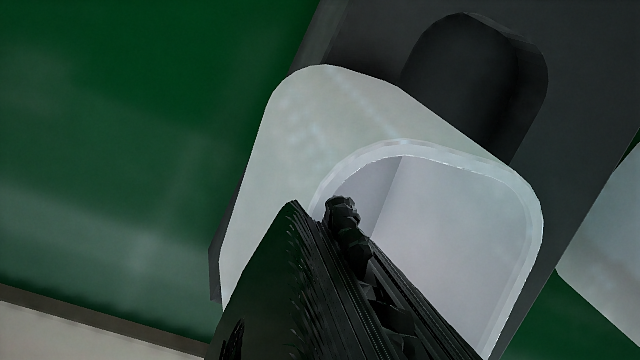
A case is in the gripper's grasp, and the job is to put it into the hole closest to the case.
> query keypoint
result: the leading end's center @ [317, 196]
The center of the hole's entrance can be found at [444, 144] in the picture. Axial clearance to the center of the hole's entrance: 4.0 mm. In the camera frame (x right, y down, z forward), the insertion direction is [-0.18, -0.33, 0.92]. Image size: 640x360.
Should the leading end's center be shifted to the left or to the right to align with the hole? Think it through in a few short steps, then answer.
Leading end at [317, 196], hole at [444, 144]
Gap along the axis ≈ 4.0 mm
Pushed straight in, it lands at [313, 188]
Its miss has a component of 130.7 px to the left
Scale that way ≈ 5.41 px/mm
Offset = 130.7 / 5.41 = 24.2 mm
Answer: right

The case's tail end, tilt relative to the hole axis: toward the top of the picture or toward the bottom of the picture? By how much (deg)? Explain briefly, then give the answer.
Leading end at [317, 196]
10 mm back along its center line: [328, 220]
If it were straight, that would be at [328, 219]
The difference has a component of 1.2 px toward the bottom of the picture
At about 5.86 px/mm, that's 1.2 / 5.86 = 0.2 mm
Its tail end leans asin(0.2 / 10) = 1° that way, so its leading end points toward the top of the picture
Answer: 1° down

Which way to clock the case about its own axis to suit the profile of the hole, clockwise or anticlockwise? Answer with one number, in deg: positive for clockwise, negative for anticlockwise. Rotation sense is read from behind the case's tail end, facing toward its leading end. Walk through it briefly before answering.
Across its leading end, its midline runs from [242, 177] to [386, 213]
Matched to the hole, that would run from [245, 168] to [383, 221]
So it's rolled about 7° anticlockwise
Answer: 7

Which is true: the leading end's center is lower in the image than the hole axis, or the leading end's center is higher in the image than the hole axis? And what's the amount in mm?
6.8 mm lower
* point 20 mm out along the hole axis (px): [493, 181]
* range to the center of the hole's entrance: 11.6 cm
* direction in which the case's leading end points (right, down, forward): [-0.19, -0.35, 0.92]
